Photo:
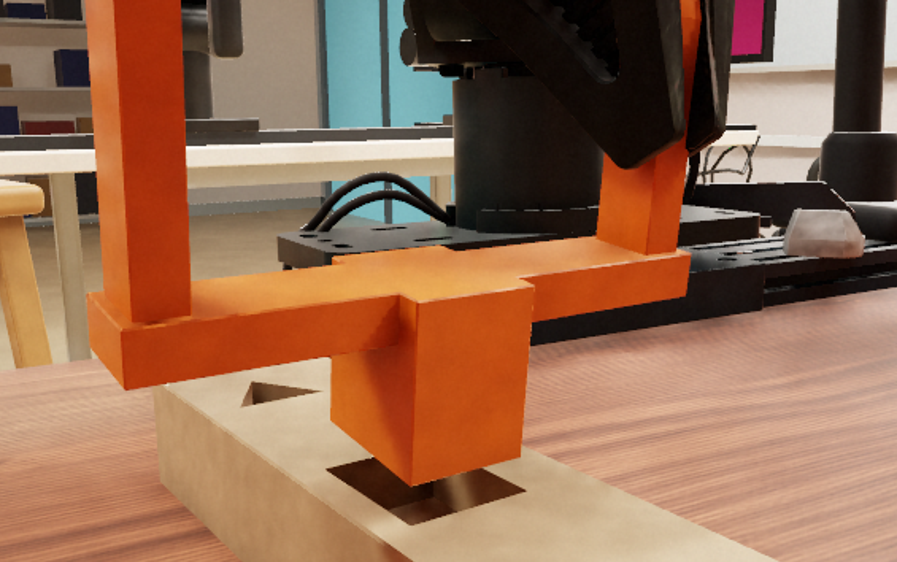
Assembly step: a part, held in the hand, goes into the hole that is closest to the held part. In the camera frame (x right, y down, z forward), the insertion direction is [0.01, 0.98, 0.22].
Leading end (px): (422, 439)
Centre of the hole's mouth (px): (422, 479)
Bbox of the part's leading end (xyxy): [329, 399, 521, 487]
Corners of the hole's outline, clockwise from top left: (324, 469), (432, 442), (527, 491), (410, 526)
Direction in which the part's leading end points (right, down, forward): [-0.05, 0.95, 0.31]
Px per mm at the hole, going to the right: 5.8
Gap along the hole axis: 6.8 mm
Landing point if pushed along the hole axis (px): (423, 476)
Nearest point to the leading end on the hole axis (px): (422, 442)

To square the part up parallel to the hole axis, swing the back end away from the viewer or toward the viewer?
Away

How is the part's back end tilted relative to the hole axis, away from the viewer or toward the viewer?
Toward

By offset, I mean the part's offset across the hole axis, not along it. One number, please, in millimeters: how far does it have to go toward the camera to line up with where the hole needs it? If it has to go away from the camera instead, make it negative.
+1.6 mm

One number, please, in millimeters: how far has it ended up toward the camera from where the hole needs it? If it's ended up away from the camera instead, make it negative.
-1.6 mm
